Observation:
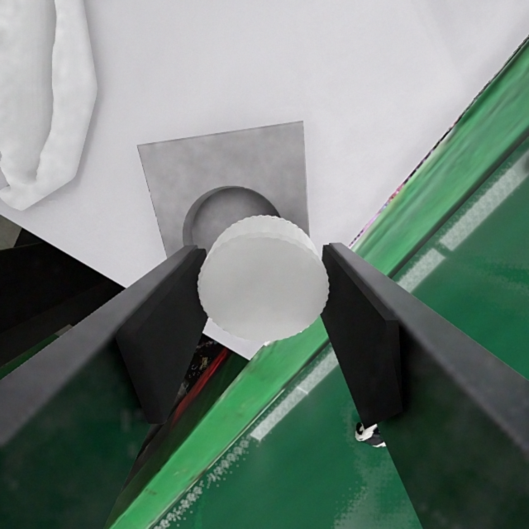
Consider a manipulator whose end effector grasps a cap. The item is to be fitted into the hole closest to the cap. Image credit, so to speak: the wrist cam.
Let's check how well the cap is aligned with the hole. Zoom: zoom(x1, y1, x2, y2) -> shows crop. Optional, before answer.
zoom(150, 120, 470, 440)
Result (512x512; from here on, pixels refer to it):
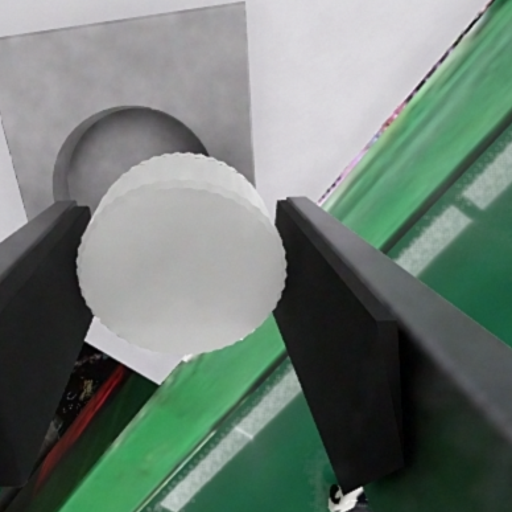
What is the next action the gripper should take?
Tilt the cap's back end 10 degrees up in the image, pivoting on its leading end. Shift the cap 12.7 mm left and 7.2 mm up in the image. Then push it straight in.
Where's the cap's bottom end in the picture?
[182, 234]
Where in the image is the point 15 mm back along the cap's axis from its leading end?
[181, 271]
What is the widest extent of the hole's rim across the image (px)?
169 px
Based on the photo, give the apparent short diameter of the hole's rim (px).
160 px
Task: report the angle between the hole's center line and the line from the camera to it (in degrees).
15 degrees
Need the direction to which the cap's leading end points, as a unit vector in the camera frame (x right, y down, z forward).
[0.01, -0.46, 0.89]
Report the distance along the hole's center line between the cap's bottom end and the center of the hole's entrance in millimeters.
Hard to tell from nearly end-on: about 8 to 19 mm. A look from the side would settle it.
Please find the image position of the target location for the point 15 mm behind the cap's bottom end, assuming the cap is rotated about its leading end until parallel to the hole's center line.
[180, 259]
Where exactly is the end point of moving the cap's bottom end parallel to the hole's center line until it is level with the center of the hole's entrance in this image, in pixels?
[183, 221]
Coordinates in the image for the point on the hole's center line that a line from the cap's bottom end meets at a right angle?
[126, 203]
